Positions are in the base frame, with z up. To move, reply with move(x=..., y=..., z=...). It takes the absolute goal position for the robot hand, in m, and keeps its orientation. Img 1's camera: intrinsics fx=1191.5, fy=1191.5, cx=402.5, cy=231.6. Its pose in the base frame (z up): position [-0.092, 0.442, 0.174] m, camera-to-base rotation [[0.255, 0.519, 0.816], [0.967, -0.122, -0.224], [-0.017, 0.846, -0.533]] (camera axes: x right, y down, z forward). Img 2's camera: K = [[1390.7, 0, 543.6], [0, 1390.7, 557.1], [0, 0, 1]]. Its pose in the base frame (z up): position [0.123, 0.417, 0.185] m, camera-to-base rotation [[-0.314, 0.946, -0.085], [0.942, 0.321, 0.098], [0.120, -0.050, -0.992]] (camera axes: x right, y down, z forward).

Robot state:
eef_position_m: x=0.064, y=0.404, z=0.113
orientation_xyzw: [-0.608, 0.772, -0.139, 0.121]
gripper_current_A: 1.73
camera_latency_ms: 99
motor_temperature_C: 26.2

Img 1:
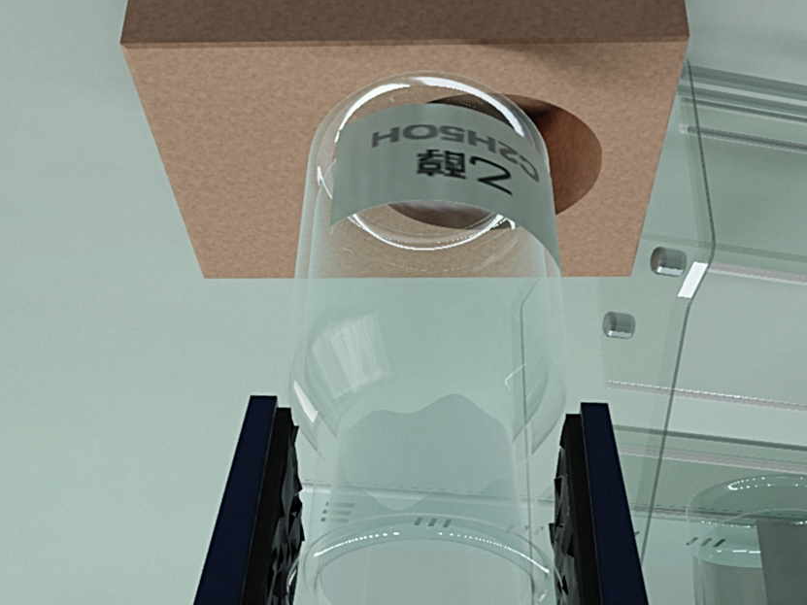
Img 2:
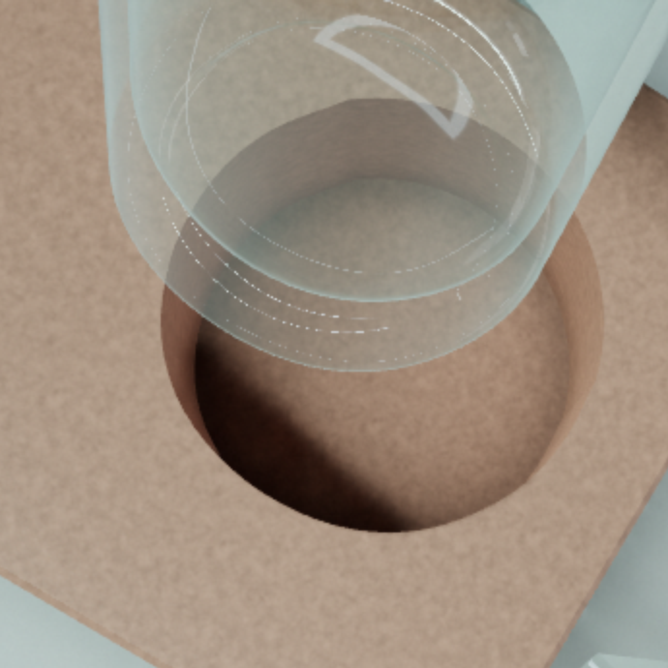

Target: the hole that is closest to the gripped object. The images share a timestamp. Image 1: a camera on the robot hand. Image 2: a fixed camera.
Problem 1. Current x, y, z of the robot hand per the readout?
x=0.064, y=0.404, z=0.113

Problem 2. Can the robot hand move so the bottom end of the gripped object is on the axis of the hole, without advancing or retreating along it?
move(x=0.075, y=0.412, z=0.113)

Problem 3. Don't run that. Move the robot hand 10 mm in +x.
move(x=0.074, y=0.404, z=0.113)
